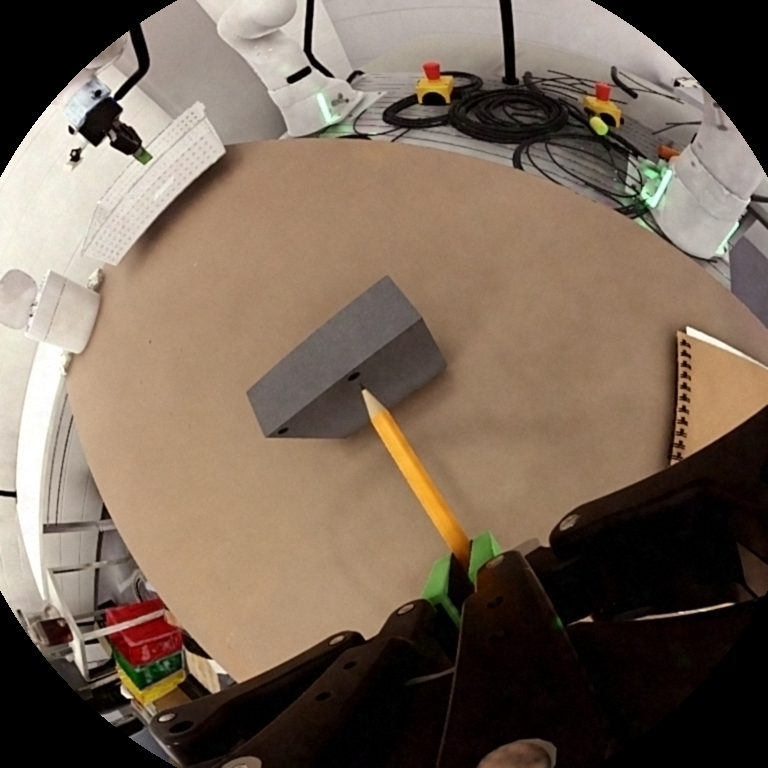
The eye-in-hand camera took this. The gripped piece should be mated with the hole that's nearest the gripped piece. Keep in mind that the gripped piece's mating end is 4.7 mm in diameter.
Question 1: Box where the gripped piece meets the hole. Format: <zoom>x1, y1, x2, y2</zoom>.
<zoom>320, 340, 430, 450</zoom>
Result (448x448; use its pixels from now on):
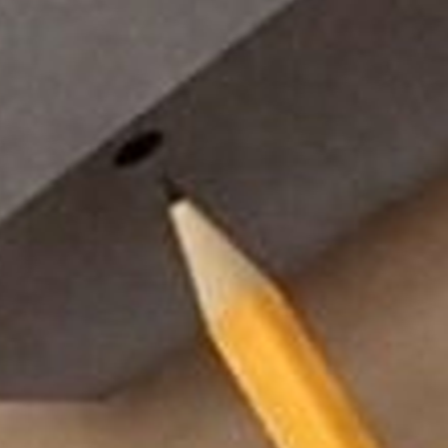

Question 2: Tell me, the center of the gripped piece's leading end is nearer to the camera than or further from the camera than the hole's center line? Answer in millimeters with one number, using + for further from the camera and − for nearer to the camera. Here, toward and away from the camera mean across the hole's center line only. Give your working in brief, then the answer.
Leading end at (160, 173), hole at (139, 148)
Gap along the axis ≈ 4.8 mm
Pushed straight in, it lands at (136, 134)
Its miss has a component of 13.3 px nearer to the camera
Scale that way ≈ 3.87 px/mm
Offset = 13.3 / 3.87 = 3.4 mm
Answer: -3.4

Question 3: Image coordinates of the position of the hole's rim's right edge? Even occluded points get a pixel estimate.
(164, 133)

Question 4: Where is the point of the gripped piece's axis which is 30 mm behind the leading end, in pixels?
(320, 436)

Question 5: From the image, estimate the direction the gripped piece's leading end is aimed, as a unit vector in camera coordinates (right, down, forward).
[-0.51, -0.80, 0.32]

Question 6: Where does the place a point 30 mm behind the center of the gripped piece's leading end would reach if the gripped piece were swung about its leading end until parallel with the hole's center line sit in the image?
(322, 435)
